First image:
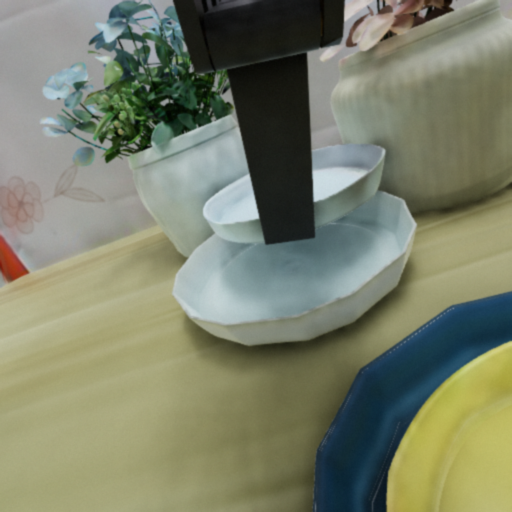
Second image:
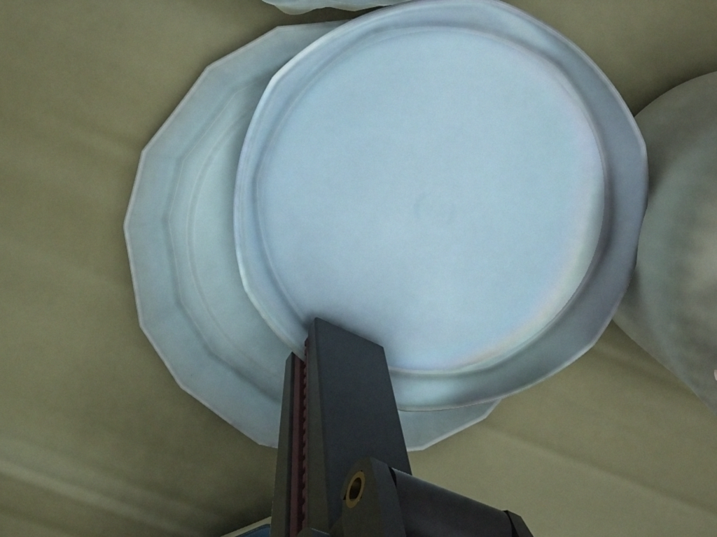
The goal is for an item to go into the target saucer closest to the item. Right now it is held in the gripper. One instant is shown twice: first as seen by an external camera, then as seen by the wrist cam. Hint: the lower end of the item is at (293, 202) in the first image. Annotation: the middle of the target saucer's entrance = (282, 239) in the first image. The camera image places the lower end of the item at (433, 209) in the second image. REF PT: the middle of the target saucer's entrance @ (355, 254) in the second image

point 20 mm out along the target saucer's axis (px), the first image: (271, 208)
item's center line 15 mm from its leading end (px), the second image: (441, 217)
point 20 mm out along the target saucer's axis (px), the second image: (357, 269)
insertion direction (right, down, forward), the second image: [-0.04, -0.22, 0.97]
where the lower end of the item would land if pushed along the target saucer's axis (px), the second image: (428, 204)
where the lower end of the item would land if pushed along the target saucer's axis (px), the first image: (298, 218)

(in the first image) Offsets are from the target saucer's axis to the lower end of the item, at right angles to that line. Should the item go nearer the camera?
Yes

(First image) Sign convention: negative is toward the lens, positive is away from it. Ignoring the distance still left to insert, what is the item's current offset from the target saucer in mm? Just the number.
23

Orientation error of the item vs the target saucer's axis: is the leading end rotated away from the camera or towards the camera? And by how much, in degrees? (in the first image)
away, 1 degree

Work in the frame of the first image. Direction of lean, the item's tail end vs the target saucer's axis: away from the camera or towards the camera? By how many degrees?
towards, 1 degree

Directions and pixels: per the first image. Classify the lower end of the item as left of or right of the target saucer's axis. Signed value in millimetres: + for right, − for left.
+13

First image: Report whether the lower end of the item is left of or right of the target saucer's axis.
right
